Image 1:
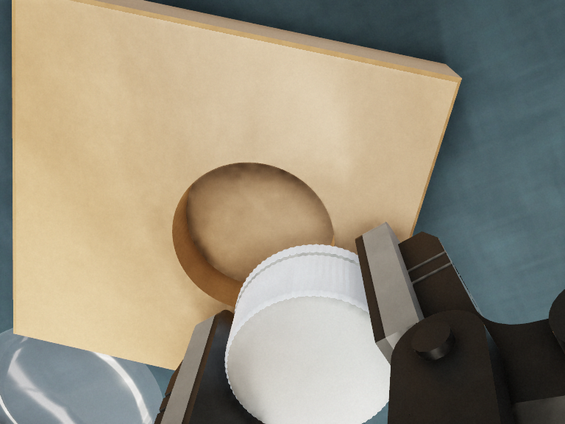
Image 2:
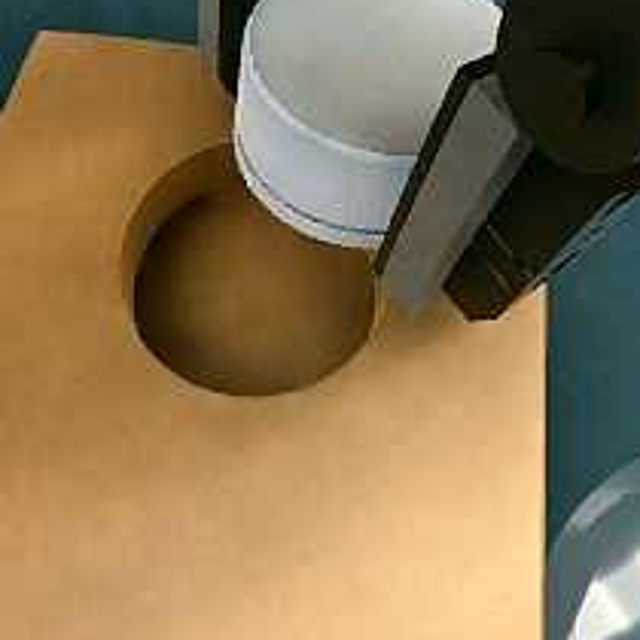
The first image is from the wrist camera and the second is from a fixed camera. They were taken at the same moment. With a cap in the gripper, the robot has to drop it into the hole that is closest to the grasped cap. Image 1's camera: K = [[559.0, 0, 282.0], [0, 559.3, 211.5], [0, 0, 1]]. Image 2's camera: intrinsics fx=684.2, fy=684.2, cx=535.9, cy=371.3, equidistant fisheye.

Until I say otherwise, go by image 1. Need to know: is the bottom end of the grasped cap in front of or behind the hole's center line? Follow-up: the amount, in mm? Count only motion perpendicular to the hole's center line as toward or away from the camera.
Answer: Behind, 10.4 mm
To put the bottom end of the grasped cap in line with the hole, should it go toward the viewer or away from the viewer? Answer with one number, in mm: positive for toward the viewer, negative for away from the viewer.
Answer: 10.4
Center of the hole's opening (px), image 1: (252, 240)
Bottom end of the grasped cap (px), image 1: (314, 314)
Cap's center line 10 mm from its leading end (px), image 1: (315, 343)
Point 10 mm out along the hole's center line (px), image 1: (243, 263)
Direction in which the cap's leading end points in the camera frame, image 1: [0.04, -0.39, 0.92]
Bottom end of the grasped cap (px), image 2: (362, 137)
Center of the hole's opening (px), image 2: (256, 258)
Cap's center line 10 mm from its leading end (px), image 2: (379, 85)
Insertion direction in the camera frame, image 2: [-0.39, 0.25, 0.89]
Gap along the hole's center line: 5.8 mm
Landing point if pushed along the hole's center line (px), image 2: (355, 161)
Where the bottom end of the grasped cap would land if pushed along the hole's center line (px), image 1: (316, 299)
